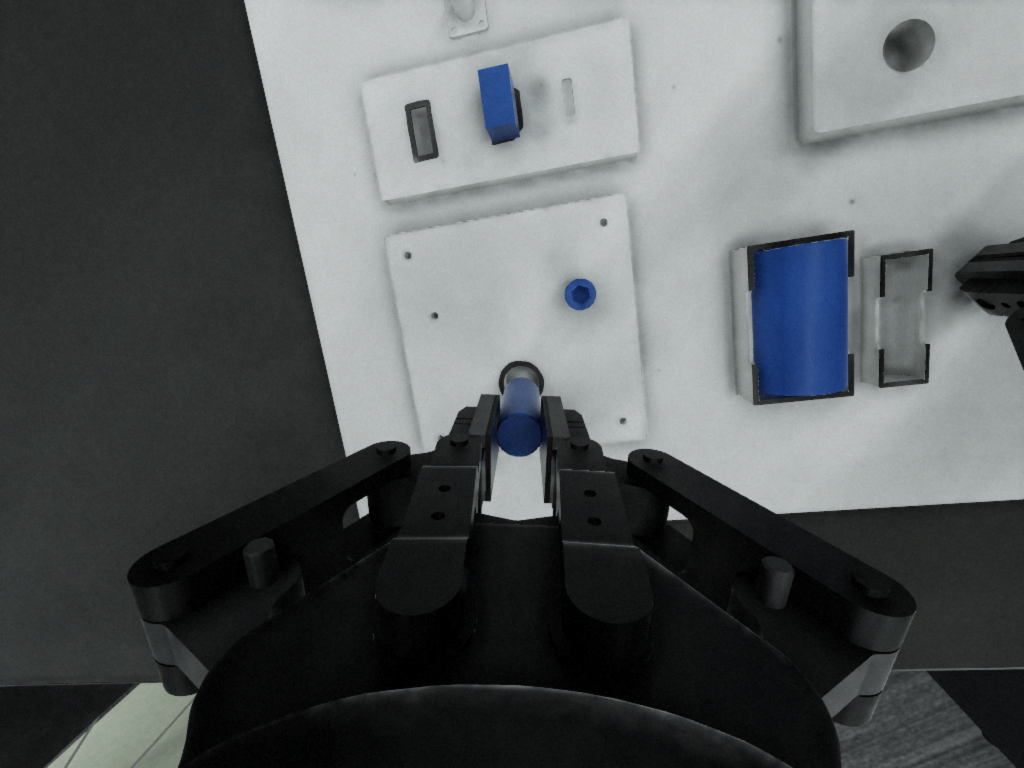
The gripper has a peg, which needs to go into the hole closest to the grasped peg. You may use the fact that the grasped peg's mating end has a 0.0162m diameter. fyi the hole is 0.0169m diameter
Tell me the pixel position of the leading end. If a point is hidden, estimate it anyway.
(521, 394)
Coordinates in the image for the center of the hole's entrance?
(521, 383)
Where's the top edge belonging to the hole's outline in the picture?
(521, 365)
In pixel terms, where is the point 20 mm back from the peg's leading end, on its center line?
(520, 408)
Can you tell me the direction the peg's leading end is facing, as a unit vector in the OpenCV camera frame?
[0.04, -0.25, 0.97]
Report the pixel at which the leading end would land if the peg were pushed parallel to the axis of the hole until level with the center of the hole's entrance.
(524, 388)
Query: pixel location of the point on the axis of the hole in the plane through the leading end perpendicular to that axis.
(518, 389)
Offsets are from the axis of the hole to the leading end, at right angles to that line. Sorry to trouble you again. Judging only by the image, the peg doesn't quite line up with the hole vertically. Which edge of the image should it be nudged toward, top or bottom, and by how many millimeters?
Top, 2 mm
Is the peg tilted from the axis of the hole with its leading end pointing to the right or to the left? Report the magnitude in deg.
5.6° left
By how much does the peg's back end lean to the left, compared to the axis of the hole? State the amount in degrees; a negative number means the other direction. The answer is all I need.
-5.6
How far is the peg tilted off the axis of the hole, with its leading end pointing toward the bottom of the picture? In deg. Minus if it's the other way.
-2.8
